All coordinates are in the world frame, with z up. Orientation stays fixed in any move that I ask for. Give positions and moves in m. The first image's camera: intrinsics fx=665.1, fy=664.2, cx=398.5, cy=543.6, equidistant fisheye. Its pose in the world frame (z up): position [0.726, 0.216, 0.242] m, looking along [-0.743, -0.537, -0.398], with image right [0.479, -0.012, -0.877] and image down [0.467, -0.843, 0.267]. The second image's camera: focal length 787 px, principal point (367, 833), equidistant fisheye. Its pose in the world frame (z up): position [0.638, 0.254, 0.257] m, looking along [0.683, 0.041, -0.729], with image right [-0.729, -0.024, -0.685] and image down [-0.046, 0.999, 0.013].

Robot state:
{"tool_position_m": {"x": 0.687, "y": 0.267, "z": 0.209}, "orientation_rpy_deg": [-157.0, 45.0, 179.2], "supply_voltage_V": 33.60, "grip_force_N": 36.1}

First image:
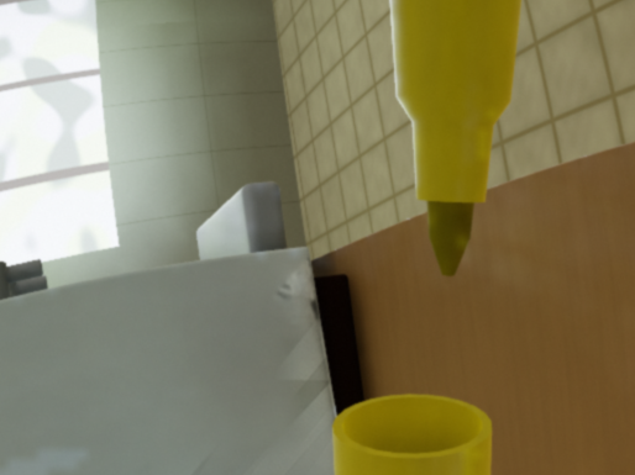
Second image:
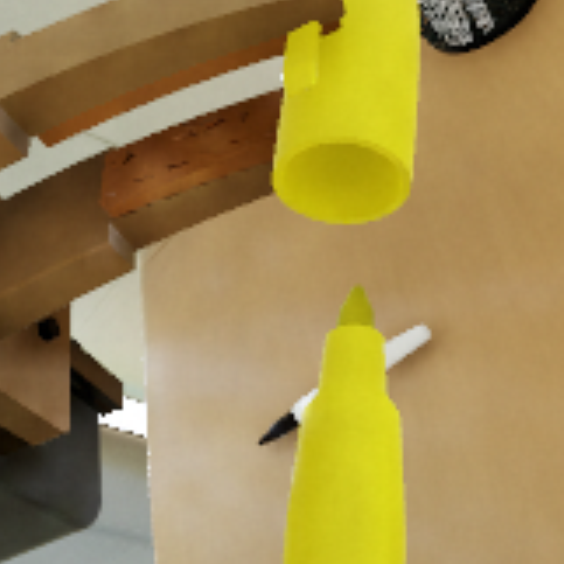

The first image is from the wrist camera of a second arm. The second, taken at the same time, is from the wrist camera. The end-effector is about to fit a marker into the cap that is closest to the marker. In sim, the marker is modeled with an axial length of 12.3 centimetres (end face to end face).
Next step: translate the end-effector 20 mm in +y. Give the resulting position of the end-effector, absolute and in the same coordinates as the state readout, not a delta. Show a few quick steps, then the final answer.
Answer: Now at {"x": 0.687, "y": 0.267, "z": 0.209}
Move by {"x": 0.000, "y": 0.020, "z": 0.000}
x: 0.687 + 0.000 = 0.687
y: 0.267 + 0.020 = 0.287
z: 0.209 + 0.000 = 0.209
Answer: {"x": 0.687, "y": 0.287, "z": 0.209}

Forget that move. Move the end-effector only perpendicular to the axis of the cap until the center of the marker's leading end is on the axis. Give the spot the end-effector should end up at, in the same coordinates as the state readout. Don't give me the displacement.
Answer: {"x": 0.687, "y": 0.267, "z": 0.212}
